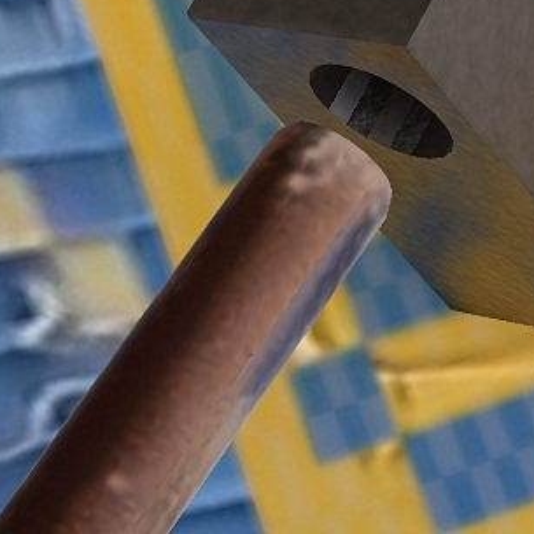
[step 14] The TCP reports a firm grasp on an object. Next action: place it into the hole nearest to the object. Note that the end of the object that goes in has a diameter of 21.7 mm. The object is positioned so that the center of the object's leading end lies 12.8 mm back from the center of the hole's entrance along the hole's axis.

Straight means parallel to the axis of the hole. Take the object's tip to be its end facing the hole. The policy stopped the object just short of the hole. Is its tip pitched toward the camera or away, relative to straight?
Its tip is pitched away from the camera.

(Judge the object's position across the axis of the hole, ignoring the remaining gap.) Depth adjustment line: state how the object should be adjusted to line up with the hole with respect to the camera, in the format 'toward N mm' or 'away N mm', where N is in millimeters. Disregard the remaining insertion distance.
away 4.3 mm

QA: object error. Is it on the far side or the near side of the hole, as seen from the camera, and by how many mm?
Near side, 4.3 mm

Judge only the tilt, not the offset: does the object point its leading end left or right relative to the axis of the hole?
right

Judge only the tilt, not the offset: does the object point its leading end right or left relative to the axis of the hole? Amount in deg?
right, 6°
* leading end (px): (337, 163)
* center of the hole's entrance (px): (380, 111)
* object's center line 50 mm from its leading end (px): (159, 416)
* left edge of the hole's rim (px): (309, 72)
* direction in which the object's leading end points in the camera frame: [0.52, -0.73, 0.44]
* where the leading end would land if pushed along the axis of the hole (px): (375, 97)
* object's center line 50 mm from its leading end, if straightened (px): (185, 436)
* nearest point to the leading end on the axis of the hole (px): (343, 177)
